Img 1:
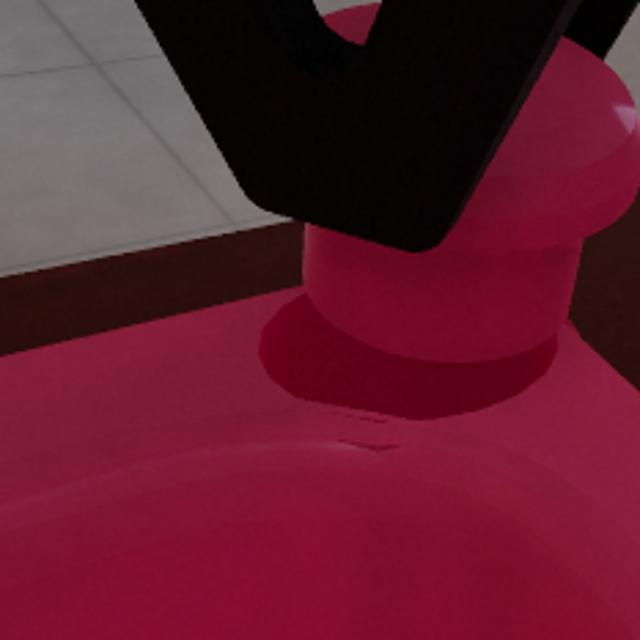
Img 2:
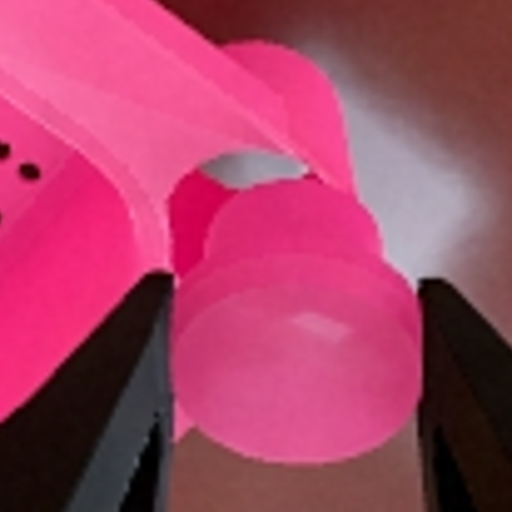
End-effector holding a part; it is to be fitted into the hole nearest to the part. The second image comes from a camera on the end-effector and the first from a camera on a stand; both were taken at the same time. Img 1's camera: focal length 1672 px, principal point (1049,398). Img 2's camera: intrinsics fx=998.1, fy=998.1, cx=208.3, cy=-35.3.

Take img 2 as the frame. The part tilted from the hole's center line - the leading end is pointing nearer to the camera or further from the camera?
Nearer
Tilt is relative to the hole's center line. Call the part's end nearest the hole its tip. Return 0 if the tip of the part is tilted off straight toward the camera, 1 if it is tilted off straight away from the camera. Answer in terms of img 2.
0
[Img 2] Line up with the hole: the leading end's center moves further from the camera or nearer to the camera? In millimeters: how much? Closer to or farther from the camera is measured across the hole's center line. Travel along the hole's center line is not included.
0 mm
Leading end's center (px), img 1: (440,283)
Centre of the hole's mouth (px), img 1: (412,340)
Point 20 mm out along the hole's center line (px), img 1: (400,128)
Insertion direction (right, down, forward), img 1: [-0.16, 0.82, 0.55]
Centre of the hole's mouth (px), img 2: (253,233)
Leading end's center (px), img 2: (293,248)
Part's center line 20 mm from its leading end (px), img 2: (295,379)
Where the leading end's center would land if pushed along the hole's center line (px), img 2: (292,235)
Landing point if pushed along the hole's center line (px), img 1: (441,312)
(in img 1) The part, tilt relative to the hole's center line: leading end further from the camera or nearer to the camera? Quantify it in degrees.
Further, 5 degrees
